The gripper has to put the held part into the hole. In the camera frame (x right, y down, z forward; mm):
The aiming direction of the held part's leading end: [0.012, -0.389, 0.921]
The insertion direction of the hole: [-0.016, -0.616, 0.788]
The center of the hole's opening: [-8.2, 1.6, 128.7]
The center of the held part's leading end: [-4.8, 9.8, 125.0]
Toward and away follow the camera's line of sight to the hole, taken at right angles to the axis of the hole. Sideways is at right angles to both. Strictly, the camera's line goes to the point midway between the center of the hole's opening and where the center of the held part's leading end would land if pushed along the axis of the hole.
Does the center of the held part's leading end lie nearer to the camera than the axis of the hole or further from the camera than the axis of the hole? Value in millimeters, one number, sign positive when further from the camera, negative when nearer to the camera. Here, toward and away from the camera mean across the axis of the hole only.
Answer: +4

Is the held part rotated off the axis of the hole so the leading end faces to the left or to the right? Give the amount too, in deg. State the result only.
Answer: 2° right

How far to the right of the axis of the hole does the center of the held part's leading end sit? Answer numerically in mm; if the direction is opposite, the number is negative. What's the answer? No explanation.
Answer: +4

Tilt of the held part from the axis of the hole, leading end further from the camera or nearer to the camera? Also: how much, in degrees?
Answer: 15° further
